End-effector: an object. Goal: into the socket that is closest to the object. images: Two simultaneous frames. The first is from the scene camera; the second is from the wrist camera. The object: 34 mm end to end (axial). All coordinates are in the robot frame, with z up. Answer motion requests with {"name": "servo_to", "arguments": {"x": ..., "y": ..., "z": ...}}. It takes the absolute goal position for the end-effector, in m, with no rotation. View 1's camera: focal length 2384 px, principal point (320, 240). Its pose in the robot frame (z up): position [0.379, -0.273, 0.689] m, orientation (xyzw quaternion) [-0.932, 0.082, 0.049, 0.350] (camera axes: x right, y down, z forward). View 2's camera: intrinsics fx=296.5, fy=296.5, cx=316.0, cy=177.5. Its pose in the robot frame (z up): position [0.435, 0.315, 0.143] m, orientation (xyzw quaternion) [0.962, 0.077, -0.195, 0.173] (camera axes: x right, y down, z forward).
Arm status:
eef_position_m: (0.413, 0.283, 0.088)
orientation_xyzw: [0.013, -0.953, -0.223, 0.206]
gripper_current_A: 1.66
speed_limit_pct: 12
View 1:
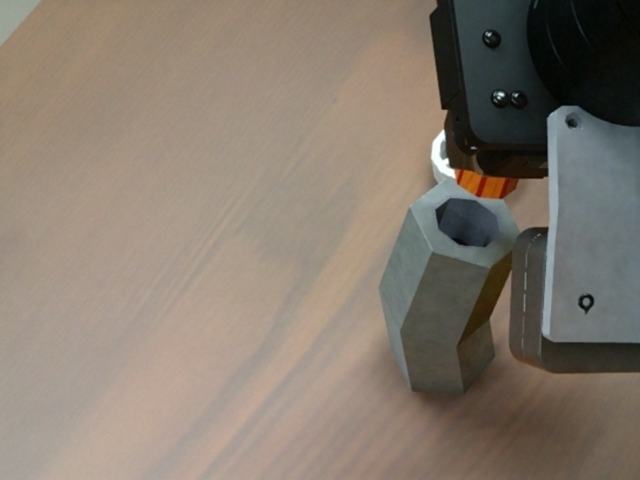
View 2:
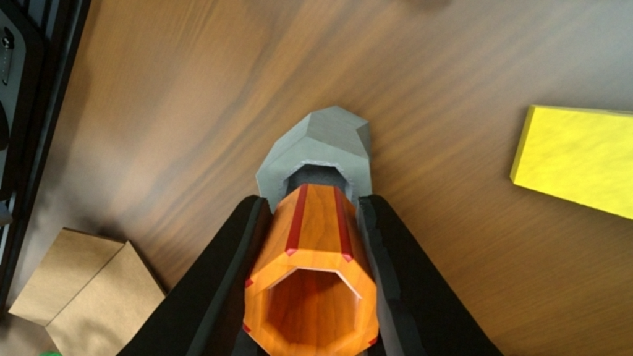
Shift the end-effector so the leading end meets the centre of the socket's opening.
{"name": "servo_to", "arguments": {"x": 0.405, "y": 0.281, "z": 0.070}}

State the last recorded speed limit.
12%
